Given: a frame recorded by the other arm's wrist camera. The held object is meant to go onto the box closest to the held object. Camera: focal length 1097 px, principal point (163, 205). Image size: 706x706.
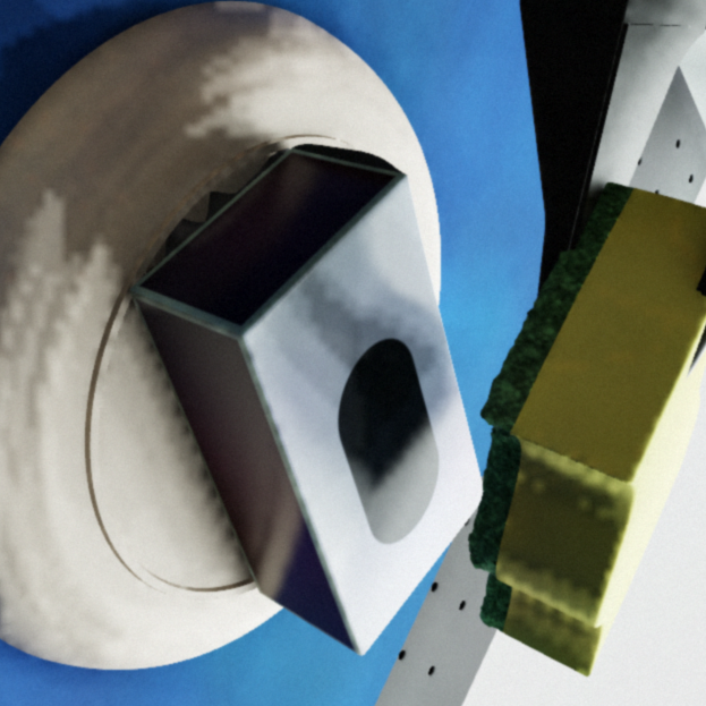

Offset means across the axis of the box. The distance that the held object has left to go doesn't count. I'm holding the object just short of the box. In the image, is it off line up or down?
up
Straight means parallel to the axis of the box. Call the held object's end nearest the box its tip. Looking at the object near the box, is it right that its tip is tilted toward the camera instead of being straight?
Yes
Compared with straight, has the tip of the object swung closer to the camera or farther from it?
closer
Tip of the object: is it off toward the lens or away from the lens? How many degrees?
Toward the lens, 15°
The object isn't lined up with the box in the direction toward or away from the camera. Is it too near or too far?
Too far
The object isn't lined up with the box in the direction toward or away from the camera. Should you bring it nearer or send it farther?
Nearer
